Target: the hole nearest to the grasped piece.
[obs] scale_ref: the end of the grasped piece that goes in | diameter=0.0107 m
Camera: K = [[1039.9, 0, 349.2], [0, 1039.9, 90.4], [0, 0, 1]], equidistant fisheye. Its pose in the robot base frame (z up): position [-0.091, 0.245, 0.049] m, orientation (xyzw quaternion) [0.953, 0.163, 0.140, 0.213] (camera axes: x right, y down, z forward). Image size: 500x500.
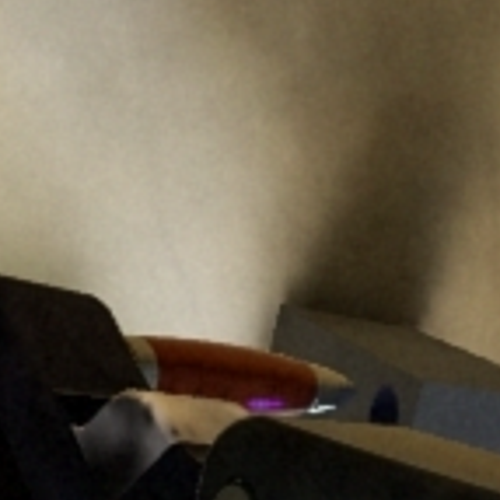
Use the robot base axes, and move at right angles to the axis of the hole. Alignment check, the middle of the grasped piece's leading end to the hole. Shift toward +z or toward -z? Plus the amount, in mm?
+z, 1 mm
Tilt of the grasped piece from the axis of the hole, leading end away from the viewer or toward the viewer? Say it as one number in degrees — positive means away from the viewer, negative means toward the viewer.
30
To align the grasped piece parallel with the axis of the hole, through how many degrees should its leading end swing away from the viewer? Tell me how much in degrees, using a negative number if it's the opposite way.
-30
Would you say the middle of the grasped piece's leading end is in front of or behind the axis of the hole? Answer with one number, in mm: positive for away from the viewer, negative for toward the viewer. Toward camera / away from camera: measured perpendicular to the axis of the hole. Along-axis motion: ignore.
-2
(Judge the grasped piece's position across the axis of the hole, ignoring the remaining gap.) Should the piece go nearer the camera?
No
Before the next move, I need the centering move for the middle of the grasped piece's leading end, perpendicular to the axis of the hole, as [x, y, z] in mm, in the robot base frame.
[0.0, -4.7, 1.0]
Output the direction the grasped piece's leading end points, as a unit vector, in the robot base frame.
[0.87, -0.27, -0.42]
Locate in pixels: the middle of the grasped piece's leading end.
(348, 391)
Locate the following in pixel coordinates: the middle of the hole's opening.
(382, 418)
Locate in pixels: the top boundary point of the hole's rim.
(387, 387)
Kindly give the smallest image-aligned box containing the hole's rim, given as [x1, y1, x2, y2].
[368, 387, 397, 450]
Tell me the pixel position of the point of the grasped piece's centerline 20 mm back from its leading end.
(277, 387)
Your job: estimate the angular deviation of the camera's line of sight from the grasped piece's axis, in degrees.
37°
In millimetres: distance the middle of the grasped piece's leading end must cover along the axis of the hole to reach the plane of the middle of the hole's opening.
9 mm
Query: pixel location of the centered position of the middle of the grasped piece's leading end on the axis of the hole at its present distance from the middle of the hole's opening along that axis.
(340, 412)
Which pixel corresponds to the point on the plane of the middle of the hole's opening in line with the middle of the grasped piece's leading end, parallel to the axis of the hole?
(391, 397)
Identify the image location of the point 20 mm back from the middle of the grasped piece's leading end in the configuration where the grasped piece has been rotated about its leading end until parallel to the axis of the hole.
(246, 374)
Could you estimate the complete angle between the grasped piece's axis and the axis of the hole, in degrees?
30°
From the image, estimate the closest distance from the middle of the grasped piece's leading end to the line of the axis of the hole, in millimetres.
5 mm
